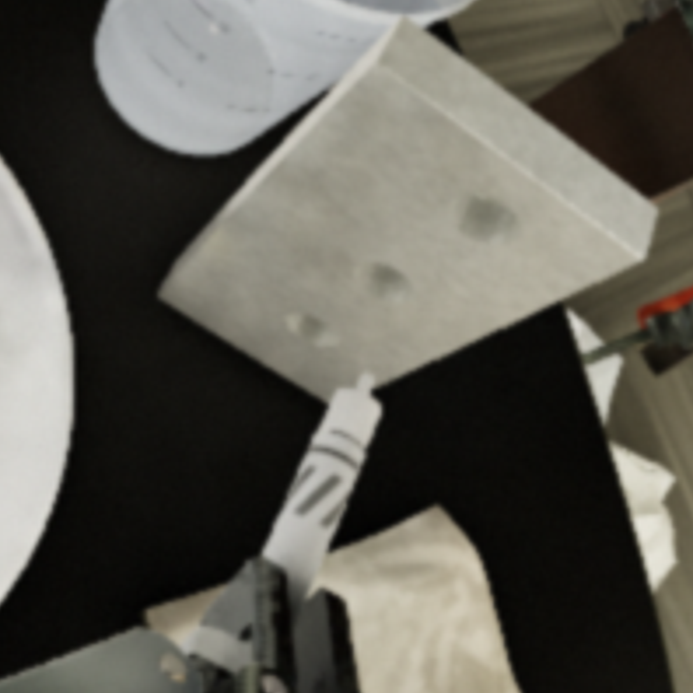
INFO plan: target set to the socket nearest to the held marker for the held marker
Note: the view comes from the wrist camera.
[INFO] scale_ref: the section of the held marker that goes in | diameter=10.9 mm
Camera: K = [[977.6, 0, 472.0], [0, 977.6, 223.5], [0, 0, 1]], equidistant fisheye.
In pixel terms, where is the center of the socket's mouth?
(384, 283)
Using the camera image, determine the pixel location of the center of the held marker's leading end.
(370, 374)
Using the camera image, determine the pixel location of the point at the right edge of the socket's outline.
(415, 297)
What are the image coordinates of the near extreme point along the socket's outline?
(391, 267)
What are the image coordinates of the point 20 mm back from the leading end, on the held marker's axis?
(337, 450)
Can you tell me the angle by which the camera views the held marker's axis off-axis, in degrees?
65
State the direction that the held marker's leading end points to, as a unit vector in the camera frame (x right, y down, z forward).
[0.31, -0.76, 0.57]
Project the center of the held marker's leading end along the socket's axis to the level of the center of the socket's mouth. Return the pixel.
(406, 291)
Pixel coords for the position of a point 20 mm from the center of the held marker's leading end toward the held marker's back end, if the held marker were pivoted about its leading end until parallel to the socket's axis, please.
(337, 450)
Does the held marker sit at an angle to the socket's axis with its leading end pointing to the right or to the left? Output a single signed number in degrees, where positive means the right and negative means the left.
0
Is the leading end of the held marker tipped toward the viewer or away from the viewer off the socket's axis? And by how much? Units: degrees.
0 deg
